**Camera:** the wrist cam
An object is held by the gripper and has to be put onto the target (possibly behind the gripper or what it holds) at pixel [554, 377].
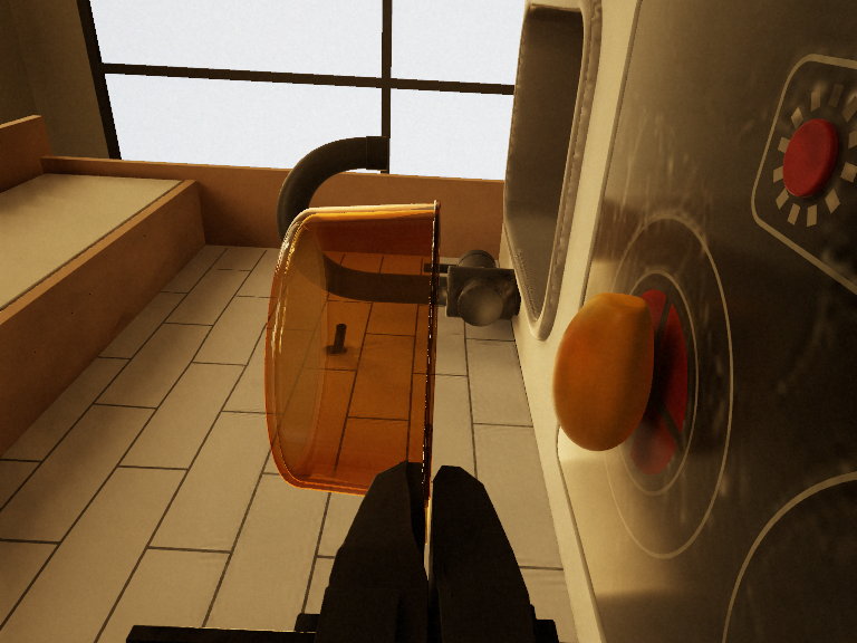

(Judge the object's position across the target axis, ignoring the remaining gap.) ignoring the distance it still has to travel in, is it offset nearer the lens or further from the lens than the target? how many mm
further from the lens, 5.0 mm
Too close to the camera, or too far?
Too far.
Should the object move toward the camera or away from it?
toward
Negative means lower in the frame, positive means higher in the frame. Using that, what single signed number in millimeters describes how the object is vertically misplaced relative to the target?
+5.5 mm
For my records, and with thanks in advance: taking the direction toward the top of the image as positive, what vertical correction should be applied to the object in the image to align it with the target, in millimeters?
-5.5 mm
